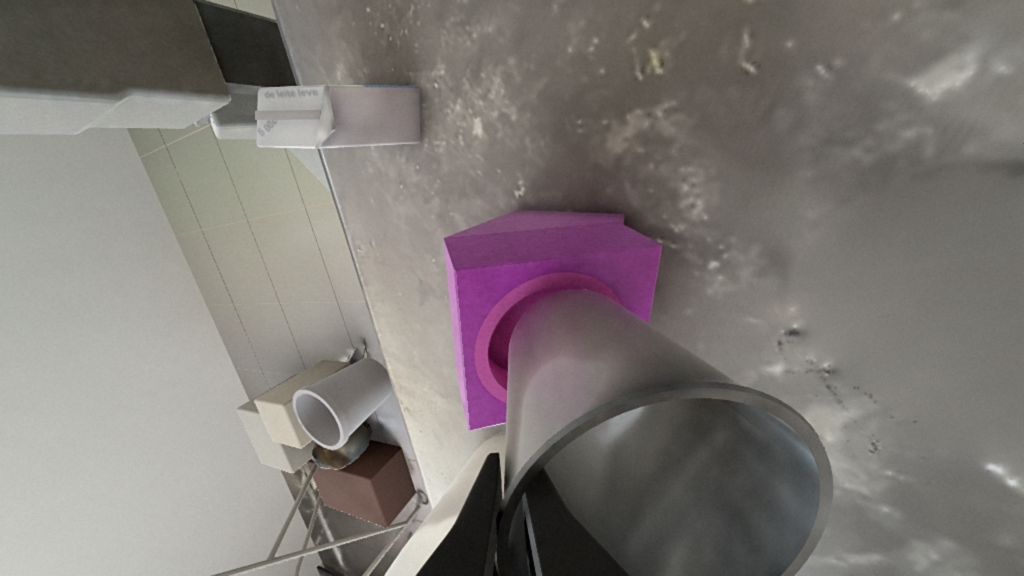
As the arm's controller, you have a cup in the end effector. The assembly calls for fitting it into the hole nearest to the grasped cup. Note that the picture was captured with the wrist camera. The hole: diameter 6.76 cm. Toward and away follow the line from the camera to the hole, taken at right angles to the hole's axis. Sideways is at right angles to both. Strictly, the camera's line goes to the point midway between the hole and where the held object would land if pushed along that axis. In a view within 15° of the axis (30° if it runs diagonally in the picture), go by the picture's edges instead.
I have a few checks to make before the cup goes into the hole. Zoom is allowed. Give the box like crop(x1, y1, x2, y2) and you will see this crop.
crop(270, 56, 790, 576)
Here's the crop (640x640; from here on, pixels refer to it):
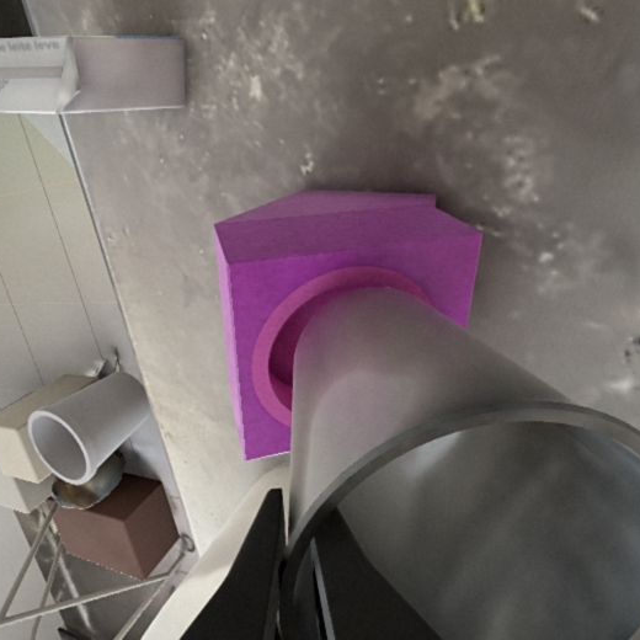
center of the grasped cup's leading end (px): (369, 356)
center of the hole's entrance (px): (348, 356)
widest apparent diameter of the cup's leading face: 148 px
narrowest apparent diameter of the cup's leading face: 130 px
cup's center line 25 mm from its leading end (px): (386, 389)
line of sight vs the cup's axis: 30 degrees
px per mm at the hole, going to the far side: 1.9
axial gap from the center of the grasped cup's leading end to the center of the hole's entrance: 9.6 mm
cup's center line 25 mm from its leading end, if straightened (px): (398, 396)
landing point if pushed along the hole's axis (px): (359, 343)
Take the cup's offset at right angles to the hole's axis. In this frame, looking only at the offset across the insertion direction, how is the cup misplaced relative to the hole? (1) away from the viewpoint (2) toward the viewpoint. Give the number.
2
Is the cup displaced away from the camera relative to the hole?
No
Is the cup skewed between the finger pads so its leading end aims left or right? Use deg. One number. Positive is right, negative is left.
-3
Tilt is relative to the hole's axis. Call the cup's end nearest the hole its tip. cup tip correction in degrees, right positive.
-5
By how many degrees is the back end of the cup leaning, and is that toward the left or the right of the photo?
5°, toward the left.
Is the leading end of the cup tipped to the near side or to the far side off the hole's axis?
far side
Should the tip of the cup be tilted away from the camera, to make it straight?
No
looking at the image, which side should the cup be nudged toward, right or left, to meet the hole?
left
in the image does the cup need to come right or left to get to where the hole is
left
